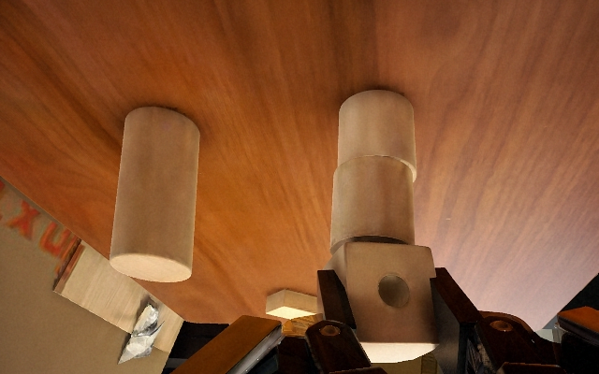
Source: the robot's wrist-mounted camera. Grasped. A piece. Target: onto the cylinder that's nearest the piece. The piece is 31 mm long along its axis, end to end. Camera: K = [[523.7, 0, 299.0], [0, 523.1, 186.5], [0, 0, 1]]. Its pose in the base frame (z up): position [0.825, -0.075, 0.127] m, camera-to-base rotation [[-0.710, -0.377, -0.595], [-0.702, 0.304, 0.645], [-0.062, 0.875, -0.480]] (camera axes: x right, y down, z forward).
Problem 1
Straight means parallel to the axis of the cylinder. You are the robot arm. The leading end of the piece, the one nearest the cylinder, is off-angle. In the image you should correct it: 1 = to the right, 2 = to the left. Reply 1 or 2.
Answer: 1
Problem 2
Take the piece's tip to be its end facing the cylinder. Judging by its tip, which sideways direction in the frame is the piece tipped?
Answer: Left
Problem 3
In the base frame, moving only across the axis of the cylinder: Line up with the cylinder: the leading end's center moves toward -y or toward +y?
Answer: +y
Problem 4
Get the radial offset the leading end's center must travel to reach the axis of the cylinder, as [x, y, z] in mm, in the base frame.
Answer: [-2.4, 1.9, 0.0]
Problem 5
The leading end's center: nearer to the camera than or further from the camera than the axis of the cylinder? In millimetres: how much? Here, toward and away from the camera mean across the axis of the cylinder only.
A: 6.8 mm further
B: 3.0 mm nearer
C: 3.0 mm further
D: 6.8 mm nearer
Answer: B
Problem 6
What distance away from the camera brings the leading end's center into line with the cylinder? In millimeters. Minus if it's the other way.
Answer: 3.0
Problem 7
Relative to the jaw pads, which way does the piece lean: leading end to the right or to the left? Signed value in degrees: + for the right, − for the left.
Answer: 0
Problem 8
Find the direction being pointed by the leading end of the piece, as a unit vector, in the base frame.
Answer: [0.07, 0.06, -1.00]
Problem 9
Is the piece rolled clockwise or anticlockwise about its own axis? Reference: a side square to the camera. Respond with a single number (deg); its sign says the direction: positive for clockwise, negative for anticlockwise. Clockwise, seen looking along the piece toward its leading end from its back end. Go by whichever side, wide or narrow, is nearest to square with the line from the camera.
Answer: 22
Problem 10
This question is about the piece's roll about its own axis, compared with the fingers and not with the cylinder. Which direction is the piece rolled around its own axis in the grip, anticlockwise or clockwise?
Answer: clockwise
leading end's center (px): [372, 259]
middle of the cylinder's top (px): [372, 253]
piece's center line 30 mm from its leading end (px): [381, 352]
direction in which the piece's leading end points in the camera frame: [-0.03, -0.88, 0.48]
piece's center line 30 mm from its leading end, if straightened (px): [372, 352]
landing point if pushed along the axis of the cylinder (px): [372, 249]
